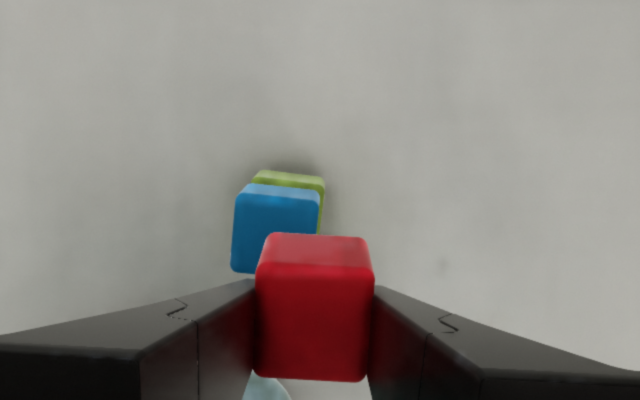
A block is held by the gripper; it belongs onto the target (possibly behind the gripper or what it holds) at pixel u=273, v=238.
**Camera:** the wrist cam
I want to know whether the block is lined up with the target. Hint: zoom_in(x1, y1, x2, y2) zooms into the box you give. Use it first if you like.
zoom_in(190, 150, 440, 400)
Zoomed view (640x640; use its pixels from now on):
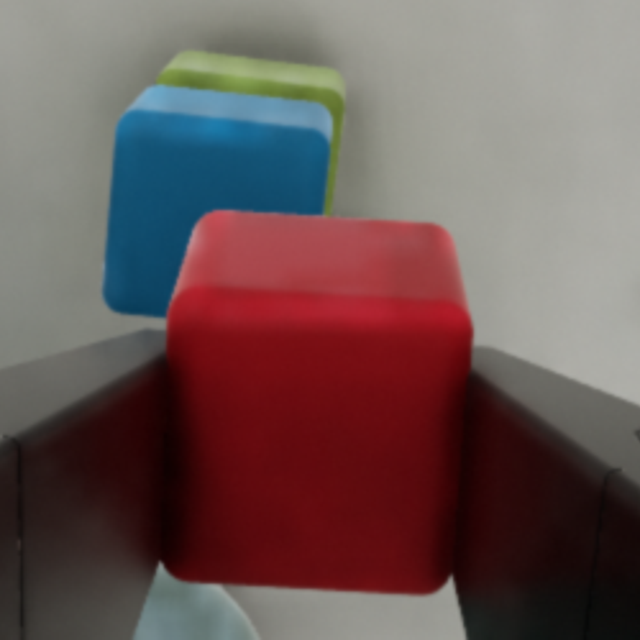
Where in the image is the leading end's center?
[318, 338]
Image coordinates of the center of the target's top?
[213, 226]
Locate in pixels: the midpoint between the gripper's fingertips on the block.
[339, 376]
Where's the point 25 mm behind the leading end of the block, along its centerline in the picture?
[312, 451]
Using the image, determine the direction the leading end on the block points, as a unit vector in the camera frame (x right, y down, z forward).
[0.01, -0.24, 0.97]
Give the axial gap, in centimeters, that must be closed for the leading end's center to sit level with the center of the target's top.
Can't tell exactly when looking along the axis: probably 2.20 to 4.20 cm. A side view would help.
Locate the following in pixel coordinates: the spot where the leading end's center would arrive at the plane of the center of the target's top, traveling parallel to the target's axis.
[323, 247]
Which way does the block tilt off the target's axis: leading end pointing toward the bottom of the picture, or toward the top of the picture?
up
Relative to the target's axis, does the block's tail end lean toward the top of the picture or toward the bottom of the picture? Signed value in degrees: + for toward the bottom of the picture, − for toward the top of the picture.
4
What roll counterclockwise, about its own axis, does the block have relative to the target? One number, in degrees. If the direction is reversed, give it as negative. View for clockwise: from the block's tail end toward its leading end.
3
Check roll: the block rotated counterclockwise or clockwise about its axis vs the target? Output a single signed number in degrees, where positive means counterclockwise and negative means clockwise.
3
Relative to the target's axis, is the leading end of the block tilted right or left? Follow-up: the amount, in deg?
0°
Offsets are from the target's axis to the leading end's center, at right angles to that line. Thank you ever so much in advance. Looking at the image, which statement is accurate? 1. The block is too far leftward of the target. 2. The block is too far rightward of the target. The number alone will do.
2
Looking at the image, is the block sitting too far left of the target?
No
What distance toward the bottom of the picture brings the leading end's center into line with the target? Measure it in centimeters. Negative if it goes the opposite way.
-0.26
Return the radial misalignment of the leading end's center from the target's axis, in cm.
1.36 cm
